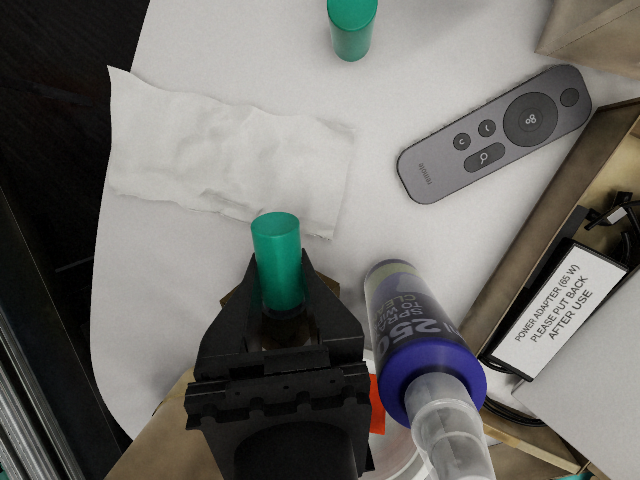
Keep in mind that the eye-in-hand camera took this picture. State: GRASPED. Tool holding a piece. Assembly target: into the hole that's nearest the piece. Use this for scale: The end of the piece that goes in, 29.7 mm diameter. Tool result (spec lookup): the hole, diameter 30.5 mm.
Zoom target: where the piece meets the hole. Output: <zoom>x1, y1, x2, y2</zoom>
<zoom>180, 200, 330, 350</zoom>
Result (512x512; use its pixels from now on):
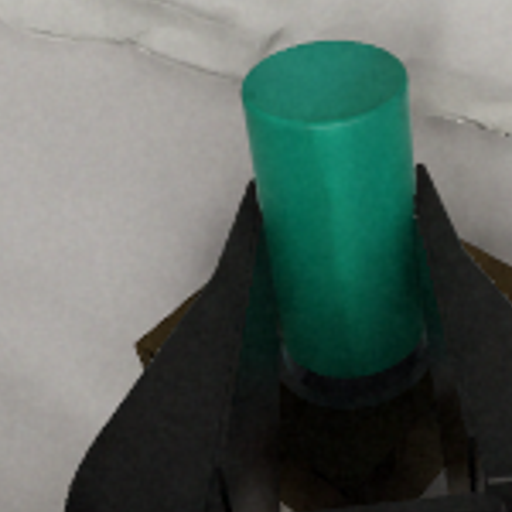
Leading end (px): (353, 327)
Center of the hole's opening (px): (354, 336)
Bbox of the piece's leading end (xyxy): [281, 279, 425, 379]
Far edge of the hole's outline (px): (346, 282)
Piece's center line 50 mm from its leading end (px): (328, 125)
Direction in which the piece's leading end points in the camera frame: [0.03, 0.83, 0.56]
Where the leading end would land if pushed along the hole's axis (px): (355, 338)
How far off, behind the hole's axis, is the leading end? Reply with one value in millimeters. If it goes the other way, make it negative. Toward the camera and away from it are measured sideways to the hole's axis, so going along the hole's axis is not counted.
-0.4
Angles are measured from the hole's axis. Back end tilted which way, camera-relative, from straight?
Away from the camera.
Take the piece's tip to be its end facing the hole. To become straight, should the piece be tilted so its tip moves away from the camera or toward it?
It should be tilted so its tip moves away from the camera.
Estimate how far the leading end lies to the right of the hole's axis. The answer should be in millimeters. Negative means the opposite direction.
0.1
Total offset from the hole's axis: 0.4 mm
